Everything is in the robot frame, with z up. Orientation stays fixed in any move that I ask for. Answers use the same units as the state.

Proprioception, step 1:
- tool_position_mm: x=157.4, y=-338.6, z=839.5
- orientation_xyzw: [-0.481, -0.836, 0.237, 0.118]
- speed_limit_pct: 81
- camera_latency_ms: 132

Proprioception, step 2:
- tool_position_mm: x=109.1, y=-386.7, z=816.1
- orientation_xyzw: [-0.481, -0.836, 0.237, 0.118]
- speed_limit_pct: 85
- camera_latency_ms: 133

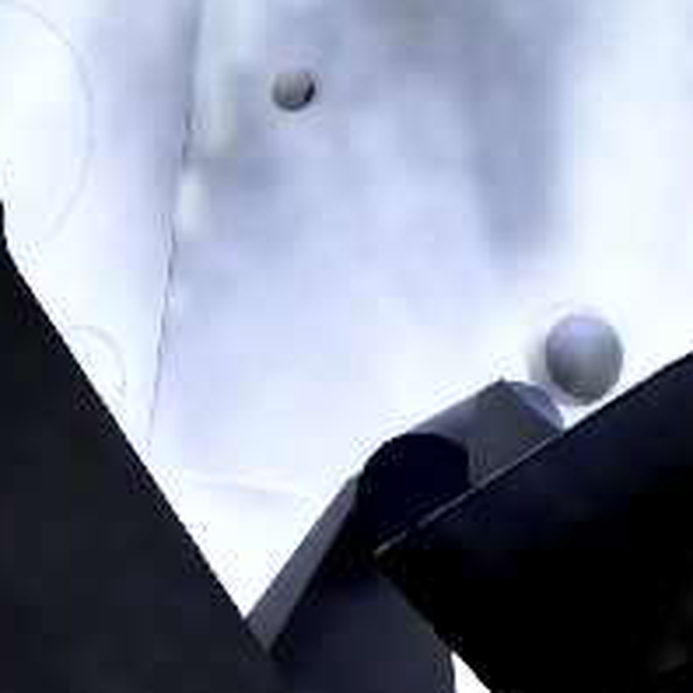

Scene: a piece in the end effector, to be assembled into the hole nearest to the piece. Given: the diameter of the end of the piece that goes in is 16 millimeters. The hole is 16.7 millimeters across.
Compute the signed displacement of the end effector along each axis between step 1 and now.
x=-48.3, y=-48.1, z=-23.4
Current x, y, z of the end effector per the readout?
x=109.1, y=-386.7, z=816.1
